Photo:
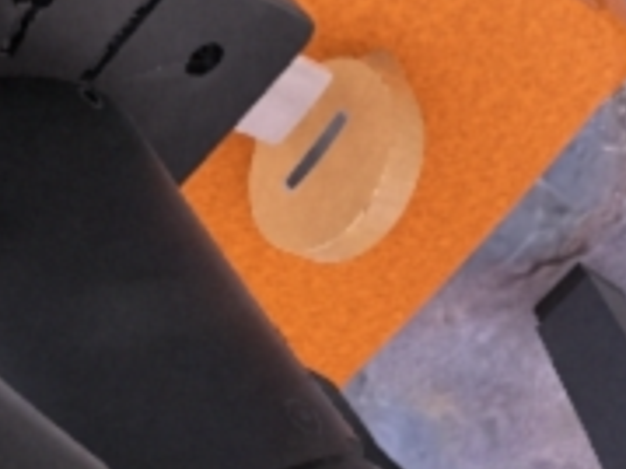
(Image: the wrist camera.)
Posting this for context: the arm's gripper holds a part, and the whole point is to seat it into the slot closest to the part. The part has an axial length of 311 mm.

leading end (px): [302, 108]
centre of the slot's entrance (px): [316, 152]
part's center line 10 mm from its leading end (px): [281, 99]
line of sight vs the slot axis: 50.8°
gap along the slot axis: 15.5 mm
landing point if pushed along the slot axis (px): [338, 124]
